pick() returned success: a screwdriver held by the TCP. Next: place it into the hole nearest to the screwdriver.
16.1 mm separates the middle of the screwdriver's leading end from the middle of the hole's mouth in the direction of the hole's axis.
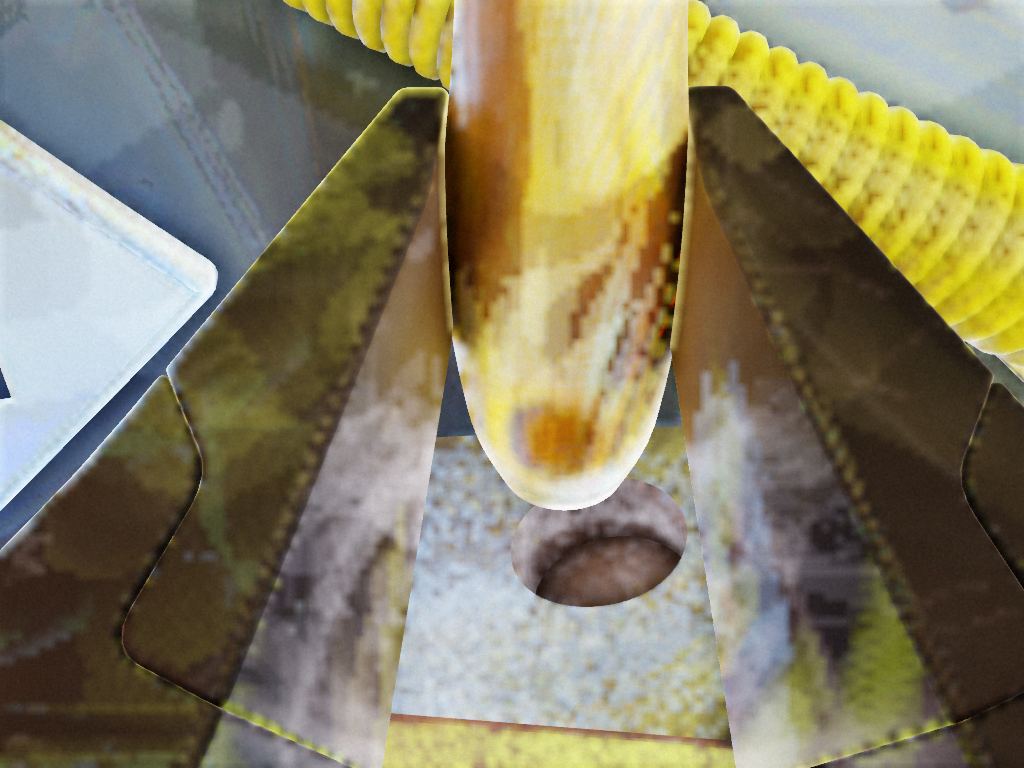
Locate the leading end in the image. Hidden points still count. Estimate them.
(565, 477)
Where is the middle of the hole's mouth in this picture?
(596, 537)
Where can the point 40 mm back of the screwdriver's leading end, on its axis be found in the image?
(564, 121)
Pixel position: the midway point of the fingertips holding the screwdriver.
(543, 138)
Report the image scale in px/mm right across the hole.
7.8
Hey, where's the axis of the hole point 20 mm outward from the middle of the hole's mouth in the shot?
(564, 421)
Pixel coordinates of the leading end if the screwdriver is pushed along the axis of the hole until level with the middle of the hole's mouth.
(593, 569)
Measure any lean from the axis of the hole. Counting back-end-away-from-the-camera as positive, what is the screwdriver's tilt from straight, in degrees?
-2.7 degrees
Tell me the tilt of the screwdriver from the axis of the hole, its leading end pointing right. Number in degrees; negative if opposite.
-11.5
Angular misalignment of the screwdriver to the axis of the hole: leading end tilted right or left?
left
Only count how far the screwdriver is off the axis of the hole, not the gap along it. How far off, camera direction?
4.9 mm too close to the camera.
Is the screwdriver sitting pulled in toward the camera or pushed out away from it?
Pulled in toward the camera, 4.9 mm.
